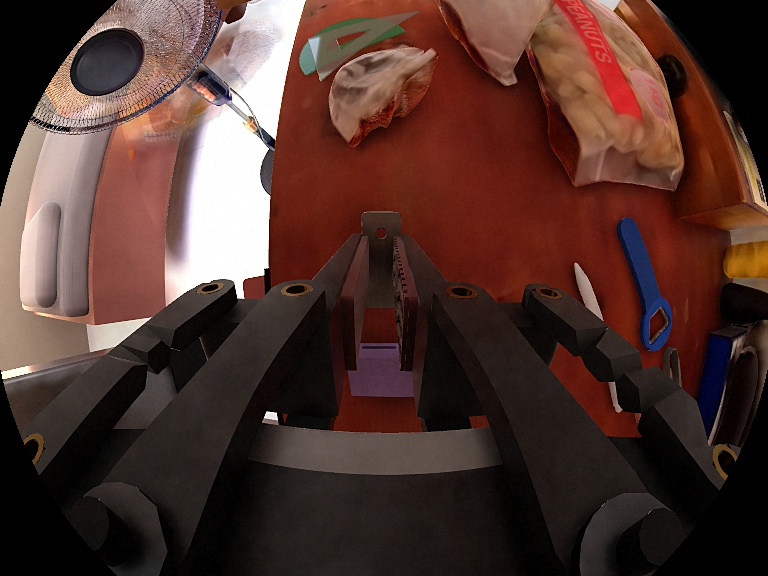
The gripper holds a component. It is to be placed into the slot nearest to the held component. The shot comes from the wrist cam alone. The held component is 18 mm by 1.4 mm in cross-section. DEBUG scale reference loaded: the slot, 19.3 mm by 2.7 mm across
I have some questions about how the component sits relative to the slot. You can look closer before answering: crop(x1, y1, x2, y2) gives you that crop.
crop(300, 180, 490, 370)
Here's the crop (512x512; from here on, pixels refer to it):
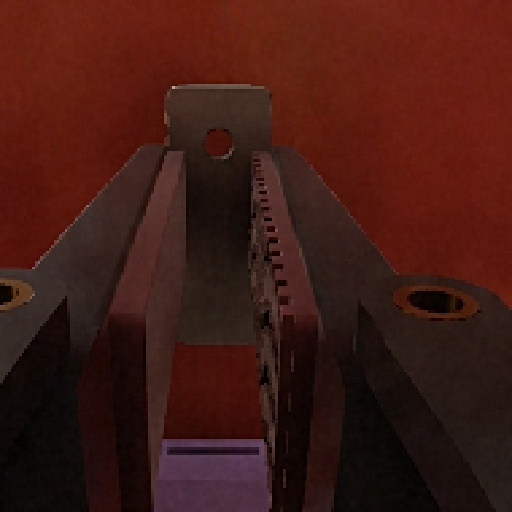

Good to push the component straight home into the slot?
Not yet. Swing the component's back end 3° left, pivoting on its leading end. Roll it 6° clockwise, as seen from its back end. Move the component 0.22 cm left and 0.25 cm away from the camera. Then slide it straight in.

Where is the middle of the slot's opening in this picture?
(213, 451)

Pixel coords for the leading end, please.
(217, 343)

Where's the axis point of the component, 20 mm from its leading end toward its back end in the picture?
(218, 242)

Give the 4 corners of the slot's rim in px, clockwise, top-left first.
(168, 447), (259, 447), (259, 454), (166, 454)

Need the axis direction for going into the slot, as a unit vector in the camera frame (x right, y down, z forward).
[0.05, 0.93, 0.35]

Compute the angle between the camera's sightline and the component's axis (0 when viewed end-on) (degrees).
64

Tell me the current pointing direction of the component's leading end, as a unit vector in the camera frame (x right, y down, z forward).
[-0.01, 0.93, 0.37]

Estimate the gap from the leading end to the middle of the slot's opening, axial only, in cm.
2.57
